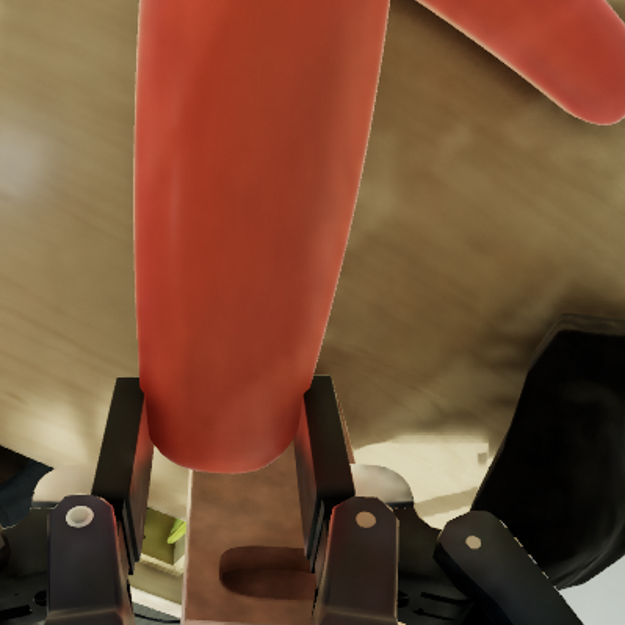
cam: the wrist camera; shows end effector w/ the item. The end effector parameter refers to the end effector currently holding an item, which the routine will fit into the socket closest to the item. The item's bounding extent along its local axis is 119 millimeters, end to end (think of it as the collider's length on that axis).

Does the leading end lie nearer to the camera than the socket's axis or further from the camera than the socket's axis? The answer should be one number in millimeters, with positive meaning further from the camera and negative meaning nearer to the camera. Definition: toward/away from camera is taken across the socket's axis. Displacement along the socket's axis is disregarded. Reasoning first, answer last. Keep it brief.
Leading end at [215, 462], socket at [283, 572]
Gap along the axis ≈ 27.9 mm
Pushed straight in, it lands at [205, 535]
Its miss has a component of 19.2 px further from the camera
Scale that way ≈ 2.84 px/mm
Offset = 19.2 / 2.84 = 6.8 mm
Answer: 6.8

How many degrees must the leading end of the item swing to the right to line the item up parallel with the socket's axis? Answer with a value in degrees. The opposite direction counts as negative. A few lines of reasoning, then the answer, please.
Leading end at [215, 462]
50 mm back along its center line: [238, 270]
If it were straight, that would be at [241, 275]
The difference has a component of 4.8 px to the left
At about 5.06 px/mm, that's 4.8 / 5.06 = 0.9 mm
Its tail end leans asin(0.9 / 50) = 1° that way, so its leading end points to the right
Answer: -1

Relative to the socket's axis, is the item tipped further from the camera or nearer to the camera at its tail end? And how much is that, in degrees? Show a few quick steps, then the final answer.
Leading end at [215, 462]
50 mm back along its center line: [238, 270]
If it were straight, that would be at [241, 275]
The difference has a component of 4.5 px further from the camera
At about 2.13 px/mm, that's 4.5 / 2.13 = 2.1 mm
Its tail end leans asin(2.1 / 50) = 2° that way, so its leading end points nearer to the camera
Answer: Further, 2°

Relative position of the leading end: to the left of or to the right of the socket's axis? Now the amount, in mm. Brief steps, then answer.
Leading end at [215, 462], socket at [283, 572]
Gap along the axis ≈ 27.9 mm
Pushed straight in, it lands at [205, 535]
Its miss has a component of 84.7 px to the left
Scale that way ≈ 3.67 px/mm
Offset = 84.7 / 3.67 = 23.1 mm
Answer: Left, 23.1 mm
